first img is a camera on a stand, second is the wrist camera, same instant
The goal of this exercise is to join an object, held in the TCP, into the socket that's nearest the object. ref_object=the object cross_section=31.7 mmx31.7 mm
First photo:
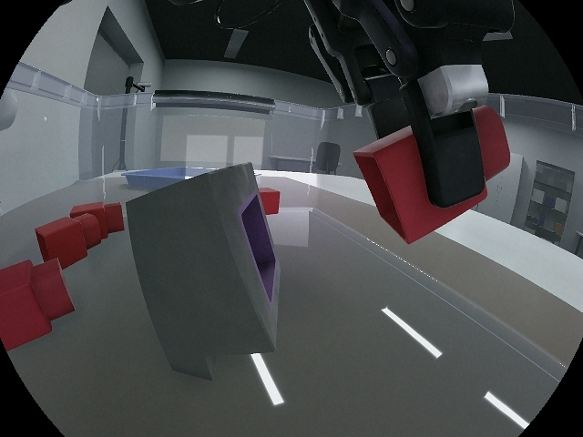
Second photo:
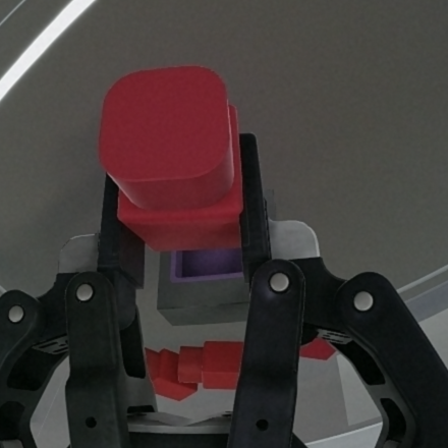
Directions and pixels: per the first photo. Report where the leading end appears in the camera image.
[378, 192]

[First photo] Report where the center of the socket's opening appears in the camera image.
[262, 243]

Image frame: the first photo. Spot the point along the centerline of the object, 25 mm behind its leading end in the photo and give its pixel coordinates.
[432, 165]

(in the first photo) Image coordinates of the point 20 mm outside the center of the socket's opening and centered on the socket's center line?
[313, 232]

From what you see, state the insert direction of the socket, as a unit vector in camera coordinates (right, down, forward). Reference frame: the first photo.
[-0.97, 0.22, 0.06]

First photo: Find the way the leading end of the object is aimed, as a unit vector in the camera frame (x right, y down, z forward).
[-0.88, 0.44, 0.21]

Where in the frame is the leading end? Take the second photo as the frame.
[196, 205]

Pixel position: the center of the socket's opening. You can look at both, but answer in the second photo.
[211, 242]

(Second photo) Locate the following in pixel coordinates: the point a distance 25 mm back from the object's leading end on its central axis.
[185, 177]

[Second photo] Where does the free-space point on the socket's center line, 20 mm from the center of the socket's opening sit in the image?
[202, 219]

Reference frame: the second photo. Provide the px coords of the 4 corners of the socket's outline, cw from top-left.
[177, 215], [245, 207], [250, 271], [175, 278]

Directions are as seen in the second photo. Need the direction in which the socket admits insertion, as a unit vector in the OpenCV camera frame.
[0.24, 0.64, 0.73]

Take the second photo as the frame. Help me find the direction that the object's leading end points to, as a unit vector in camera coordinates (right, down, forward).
[0.16, 0.43, 0.89]

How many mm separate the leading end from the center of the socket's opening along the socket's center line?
45.9 mm

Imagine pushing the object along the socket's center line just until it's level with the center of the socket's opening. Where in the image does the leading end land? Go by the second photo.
[219, 261]

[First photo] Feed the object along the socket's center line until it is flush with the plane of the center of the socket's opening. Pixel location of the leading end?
[253, 220]

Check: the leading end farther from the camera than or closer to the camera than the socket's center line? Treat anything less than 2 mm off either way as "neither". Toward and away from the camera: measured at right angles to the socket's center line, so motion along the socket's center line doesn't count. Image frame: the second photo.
Closer

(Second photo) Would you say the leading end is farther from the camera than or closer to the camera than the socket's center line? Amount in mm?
11.0 mm closer

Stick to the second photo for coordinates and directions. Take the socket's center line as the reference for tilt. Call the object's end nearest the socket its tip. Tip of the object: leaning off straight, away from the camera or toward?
Away

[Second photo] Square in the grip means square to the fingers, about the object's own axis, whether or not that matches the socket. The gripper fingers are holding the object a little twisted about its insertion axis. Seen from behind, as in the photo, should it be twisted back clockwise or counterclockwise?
Counterclockwise

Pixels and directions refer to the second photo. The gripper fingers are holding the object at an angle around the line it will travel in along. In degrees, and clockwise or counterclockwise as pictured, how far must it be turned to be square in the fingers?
2 degrees, counterclockwise

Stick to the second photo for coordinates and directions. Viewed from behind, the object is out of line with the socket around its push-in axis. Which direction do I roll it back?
Counterclockwise

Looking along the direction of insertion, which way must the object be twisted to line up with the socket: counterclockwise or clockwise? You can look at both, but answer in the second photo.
counterclockwise

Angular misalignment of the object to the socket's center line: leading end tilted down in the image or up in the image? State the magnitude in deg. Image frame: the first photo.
13 degrees down

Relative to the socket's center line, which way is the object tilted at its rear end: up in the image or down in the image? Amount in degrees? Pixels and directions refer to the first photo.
13 degrees up
